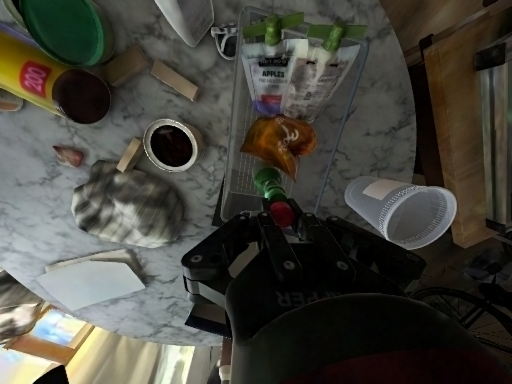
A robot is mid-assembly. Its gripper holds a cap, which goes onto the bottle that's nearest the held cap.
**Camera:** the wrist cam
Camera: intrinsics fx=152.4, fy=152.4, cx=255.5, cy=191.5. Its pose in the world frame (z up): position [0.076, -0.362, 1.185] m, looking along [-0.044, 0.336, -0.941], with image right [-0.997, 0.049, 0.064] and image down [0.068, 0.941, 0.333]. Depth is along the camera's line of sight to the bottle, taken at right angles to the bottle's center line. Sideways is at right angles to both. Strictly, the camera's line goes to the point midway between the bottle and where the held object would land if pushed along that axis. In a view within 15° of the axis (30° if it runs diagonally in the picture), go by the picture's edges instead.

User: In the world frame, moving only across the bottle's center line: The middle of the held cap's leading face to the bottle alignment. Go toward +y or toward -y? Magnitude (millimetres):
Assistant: -y, 4.2 mm
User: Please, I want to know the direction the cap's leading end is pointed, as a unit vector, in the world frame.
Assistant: [0.00, 0.00, -1.00]
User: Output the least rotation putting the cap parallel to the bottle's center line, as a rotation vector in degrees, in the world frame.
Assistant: [0, 0, 0]
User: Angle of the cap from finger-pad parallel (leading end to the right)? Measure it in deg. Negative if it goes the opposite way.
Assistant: -1.1
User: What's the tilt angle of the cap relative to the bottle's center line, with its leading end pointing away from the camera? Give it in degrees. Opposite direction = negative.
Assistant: 0.2
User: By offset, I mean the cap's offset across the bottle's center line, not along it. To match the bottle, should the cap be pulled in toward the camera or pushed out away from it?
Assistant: Pulled in
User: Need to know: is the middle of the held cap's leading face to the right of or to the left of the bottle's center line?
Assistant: Left
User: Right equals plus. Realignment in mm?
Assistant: 4.0 mm
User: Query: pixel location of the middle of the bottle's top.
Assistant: (278, 201)
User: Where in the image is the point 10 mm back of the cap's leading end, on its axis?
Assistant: (281, 216)
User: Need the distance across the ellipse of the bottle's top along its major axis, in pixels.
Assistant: 19 px
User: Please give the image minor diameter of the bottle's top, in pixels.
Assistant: 17 px
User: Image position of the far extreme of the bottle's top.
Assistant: (281, 209)
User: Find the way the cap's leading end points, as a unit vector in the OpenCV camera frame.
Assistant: [-0.06, -0.33, 0.94]
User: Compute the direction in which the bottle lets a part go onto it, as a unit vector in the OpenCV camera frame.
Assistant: [-0.06, -0.33, 0.94]
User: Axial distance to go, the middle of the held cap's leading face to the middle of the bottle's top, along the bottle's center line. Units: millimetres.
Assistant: Can't tell exactly from this far: probably 7 to 25 mm. A closer look would settle it.
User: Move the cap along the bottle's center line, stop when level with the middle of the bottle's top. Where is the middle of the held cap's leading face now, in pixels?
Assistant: (276, 205)
